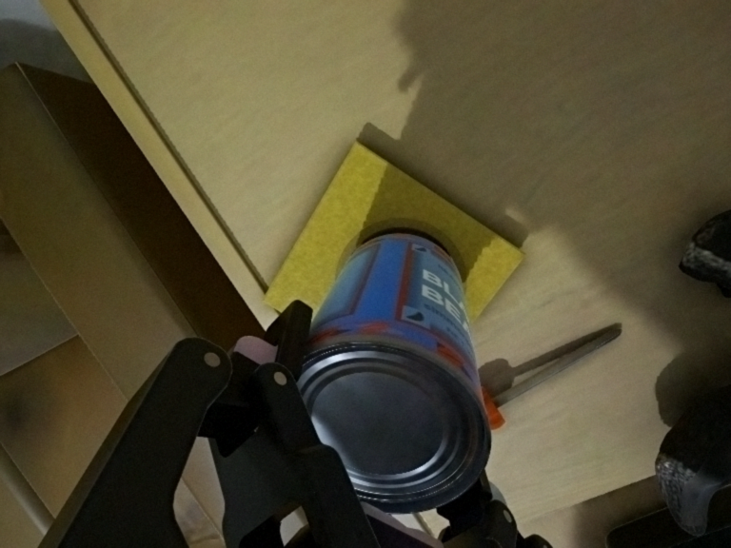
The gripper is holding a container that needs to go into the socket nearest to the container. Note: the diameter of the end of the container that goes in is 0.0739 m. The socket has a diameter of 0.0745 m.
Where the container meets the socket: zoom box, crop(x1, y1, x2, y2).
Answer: crop(170, 130, 550, 510)
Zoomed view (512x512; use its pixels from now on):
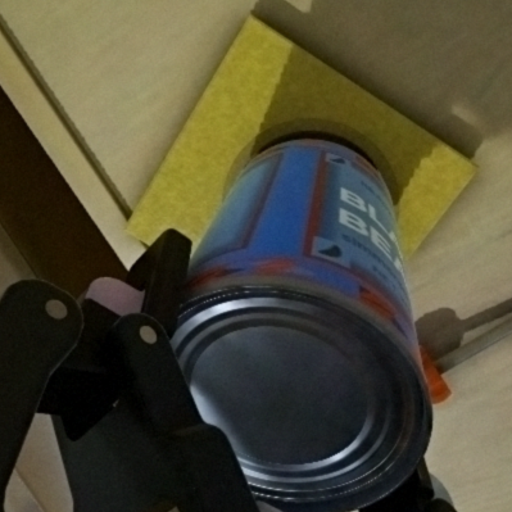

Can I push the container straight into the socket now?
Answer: Not yet. Tilt the container's rear end 5° right and 9° towards the camera, pivoting on its leading end. Then guide it straight in.

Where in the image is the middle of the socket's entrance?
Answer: [309, 207]

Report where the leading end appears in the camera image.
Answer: [309, 217]

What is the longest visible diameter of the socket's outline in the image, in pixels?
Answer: 153 px

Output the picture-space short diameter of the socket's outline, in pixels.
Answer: 147 px

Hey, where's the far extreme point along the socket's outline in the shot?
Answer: [311, 278]

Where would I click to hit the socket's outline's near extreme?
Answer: [307, 130]

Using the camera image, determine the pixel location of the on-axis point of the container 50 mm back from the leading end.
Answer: [298, 276]

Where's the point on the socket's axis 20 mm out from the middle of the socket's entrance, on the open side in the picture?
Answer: [309, 218]

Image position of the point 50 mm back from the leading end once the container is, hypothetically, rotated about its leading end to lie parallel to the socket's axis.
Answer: [310, 257]

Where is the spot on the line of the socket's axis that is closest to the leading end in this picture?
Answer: [309, 218]

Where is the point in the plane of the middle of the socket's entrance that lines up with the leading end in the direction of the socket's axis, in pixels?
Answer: [309, 206]
